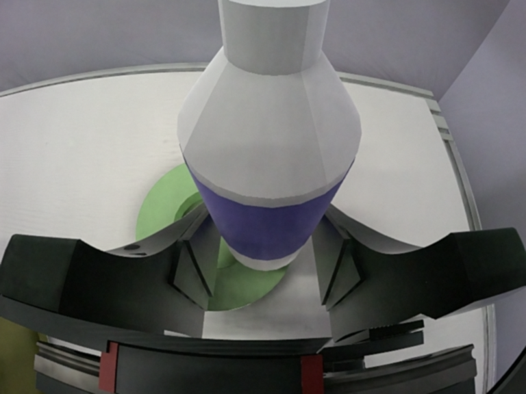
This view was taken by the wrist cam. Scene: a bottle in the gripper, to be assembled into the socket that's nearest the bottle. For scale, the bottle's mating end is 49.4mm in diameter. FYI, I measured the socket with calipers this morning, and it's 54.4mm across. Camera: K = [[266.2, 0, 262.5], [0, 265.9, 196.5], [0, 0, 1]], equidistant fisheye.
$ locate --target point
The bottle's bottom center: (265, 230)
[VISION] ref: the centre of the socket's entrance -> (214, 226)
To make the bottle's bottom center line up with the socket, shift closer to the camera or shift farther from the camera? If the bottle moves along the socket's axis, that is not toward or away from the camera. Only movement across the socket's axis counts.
farther
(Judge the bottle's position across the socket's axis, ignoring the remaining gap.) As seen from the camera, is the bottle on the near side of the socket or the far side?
near
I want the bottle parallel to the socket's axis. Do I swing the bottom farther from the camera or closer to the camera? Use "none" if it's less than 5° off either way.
none
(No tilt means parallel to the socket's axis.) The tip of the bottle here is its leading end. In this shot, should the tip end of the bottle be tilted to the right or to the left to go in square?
It should be tilted to the left.
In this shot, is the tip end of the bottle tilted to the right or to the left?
It's tilted to the right.
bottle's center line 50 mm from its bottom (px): (266, 197)
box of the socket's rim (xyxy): [172, 187, 256, 268]
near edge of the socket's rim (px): (214, 268)
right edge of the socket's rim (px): (256, 225)
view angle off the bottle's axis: 17°
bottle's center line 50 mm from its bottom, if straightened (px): (274, 198)
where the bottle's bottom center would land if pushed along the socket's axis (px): (264, 233)
